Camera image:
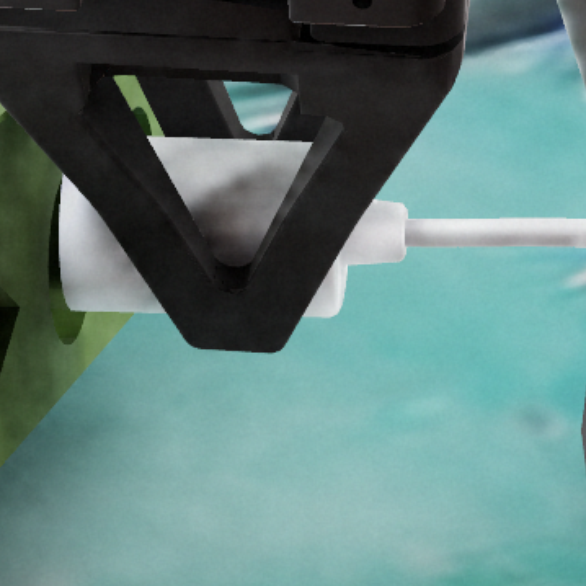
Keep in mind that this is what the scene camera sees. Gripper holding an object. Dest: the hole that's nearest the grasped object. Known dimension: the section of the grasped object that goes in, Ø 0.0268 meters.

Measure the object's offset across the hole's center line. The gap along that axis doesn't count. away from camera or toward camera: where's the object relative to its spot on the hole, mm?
toward camera, 7 mm
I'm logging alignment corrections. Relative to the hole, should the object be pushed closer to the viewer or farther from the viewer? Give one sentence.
It should be pushed farther from the viewer.
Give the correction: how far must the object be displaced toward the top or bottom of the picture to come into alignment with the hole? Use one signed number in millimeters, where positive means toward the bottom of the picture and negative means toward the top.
+5 mm
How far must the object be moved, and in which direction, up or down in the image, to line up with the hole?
5 mm down
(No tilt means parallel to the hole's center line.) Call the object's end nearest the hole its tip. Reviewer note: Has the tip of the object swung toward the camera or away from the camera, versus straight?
The tip has swung 5° toward the camera.
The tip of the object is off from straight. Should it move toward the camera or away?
away
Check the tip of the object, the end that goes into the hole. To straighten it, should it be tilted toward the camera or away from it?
Away from it
